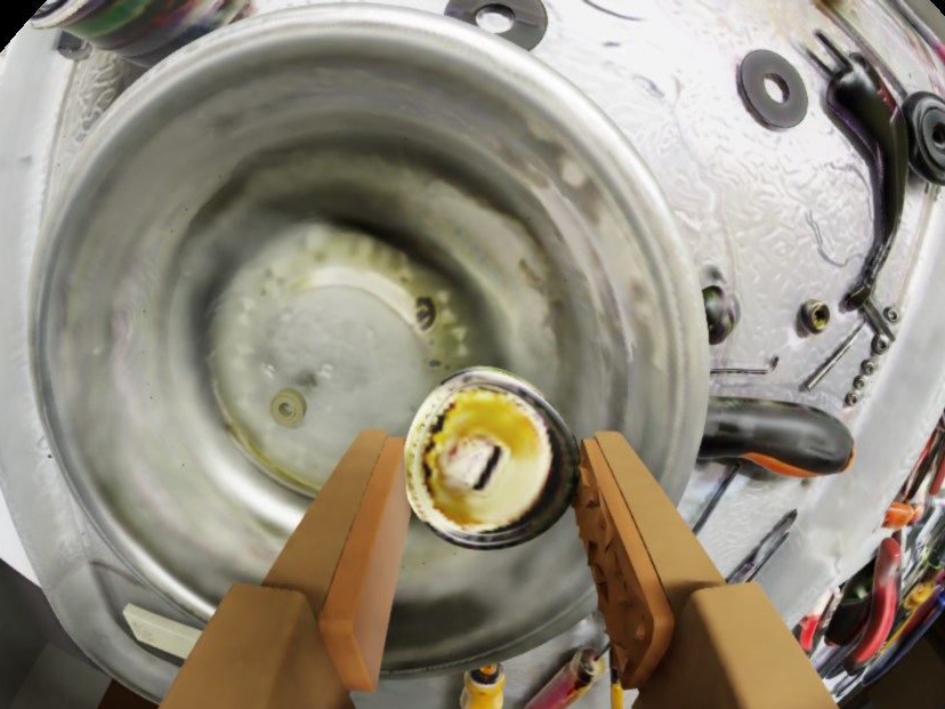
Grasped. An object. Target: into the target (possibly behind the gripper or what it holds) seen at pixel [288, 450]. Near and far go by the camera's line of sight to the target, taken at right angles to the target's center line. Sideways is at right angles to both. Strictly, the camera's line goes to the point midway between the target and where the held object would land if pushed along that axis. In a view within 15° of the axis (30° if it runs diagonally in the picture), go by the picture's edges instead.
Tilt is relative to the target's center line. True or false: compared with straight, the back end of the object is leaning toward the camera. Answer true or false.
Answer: true
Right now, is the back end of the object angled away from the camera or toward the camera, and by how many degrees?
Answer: Toward the camera, 7 degrees
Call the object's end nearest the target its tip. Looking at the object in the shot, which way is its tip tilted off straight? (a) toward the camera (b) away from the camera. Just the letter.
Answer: b
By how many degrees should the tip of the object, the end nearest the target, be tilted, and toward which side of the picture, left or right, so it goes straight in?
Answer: 4° to the left
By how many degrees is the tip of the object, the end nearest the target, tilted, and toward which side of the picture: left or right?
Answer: 4° to the right
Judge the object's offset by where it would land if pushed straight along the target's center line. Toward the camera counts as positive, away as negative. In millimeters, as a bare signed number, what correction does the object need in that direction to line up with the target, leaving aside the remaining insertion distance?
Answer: -13.6
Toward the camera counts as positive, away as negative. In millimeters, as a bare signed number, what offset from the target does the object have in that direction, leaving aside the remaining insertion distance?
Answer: 13.6
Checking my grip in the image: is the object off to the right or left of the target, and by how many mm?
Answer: Right, 30.2 mm
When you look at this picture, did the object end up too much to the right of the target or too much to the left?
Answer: right
